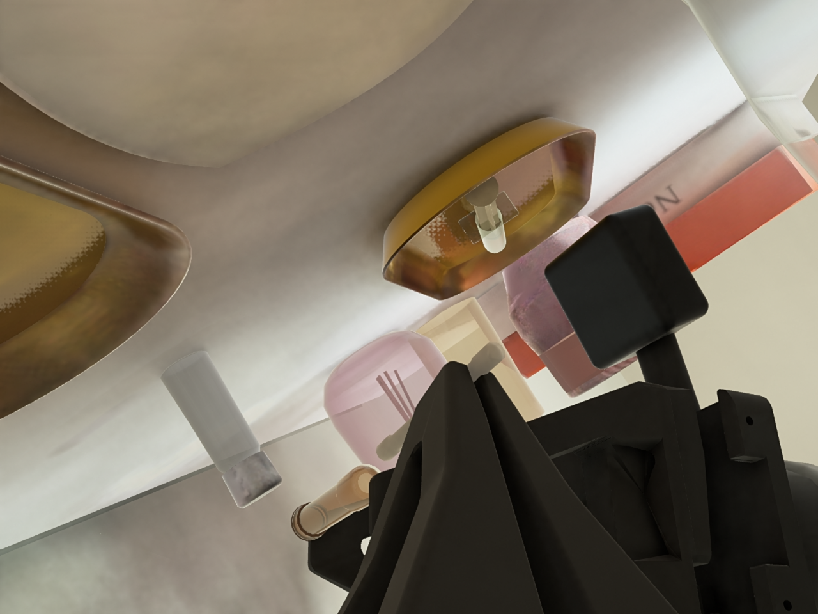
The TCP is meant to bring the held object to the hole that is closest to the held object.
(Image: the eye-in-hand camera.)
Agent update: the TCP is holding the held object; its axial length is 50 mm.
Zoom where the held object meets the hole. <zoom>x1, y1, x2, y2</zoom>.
<zoom>300, 400, 430, 530</zoom>
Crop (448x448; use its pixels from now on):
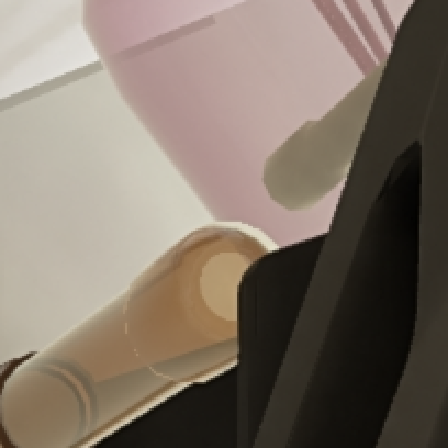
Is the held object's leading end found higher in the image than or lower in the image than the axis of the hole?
lower
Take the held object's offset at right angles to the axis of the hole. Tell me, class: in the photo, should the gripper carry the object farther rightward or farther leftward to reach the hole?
It should carry it farther rightward.
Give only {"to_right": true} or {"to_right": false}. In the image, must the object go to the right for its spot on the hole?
{"to_right": true}
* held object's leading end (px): x=293, y=179
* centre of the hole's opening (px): x=232, y=286
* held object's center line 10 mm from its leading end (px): x=354, y=123
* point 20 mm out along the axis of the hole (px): x=340, y=193
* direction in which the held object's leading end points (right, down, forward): [-0.38, 0.46, 0.80]
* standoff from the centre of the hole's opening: 24.6 mm
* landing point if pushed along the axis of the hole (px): x=163, y=297
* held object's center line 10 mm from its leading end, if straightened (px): x=354, y=123
